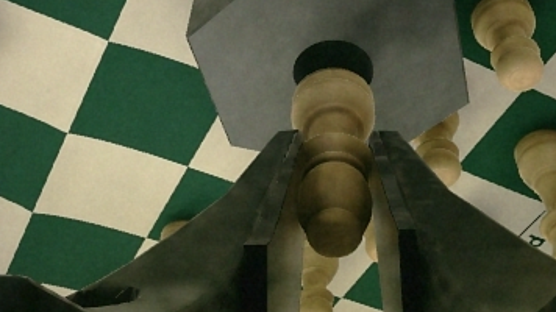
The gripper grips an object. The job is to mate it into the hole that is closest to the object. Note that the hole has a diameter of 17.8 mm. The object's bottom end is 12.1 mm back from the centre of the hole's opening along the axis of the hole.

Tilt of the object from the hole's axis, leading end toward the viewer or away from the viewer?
Away
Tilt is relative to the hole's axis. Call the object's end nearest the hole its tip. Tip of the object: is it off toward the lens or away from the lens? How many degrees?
Away from the lens, 9.6°
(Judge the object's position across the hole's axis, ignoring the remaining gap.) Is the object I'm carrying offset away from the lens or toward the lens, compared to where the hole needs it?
It's offset toward the lens.
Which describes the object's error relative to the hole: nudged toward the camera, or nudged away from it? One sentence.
It's nudged toward the camera.
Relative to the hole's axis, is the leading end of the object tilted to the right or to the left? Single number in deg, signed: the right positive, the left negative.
0.6
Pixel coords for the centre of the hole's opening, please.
(333, 72)
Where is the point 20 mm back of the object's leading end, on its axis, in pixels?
(333, 158)
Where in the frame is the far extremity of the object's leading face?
(334, 136)
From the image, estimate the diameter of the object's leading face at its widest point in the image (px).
81
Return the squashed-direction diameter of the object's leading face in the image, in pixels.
69
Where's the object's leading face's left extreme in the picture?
(292, 104)
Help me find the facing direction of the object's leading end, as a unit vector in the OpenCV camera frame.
[-0.01, -0.46, 0.89]
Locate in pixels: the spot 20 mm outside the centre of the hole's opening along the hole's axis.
(335, 134)
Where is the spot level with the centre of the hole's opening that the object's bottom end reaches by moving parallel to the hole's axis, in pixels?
(331, 66)
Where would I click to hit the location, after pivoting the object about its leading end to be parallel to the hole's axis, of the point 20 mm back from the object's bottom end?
(335, 172)
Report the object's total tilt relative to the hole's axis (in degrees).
9.6
